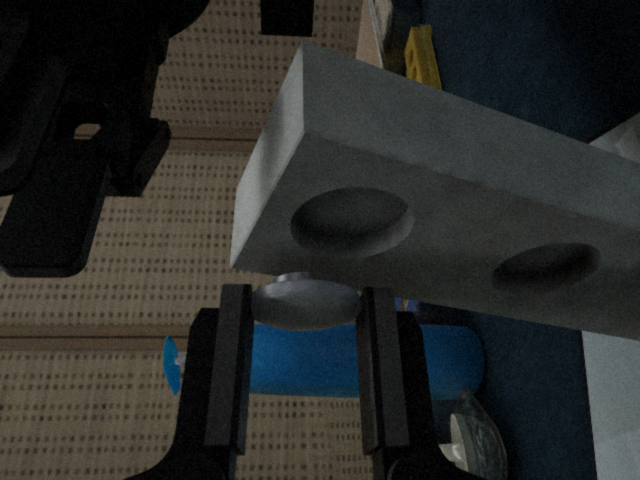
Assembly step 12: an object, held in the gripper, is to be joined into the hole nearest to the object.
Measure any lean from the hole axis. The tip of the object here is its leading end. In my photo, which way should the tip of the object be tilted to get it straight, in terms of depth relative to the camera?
Away from the camera
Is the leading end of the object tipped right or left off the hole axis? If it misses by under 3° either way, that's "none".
none
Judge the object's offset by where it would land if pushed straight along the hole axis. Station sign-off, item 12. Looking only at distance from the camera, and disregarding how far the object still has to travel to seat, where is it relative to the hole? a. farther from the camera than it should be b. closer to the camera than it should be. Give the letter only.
a
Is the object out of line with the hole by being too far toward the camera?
No
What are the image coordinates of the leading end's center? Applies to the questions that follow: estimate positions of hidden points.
(304, 285)
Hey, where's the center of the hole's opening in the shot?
(351, 226)
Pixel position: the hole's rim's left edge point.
(290, 229)
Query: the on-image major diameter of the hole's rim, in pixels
124
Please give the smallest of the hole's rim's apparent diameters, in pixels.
71
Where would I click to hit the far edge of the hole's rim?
(350, 258)
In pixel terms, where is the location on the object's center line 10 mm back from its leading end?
(304, 321)
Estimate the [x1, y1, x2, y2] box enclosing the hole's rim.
[290, 187, 413, 258]
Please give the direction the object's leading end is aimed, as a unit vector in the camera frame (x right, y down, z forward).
[-0.02, -0.89, 0.46]
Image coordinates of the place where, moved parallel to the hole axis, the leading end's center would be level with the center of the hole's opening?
(304, 264)
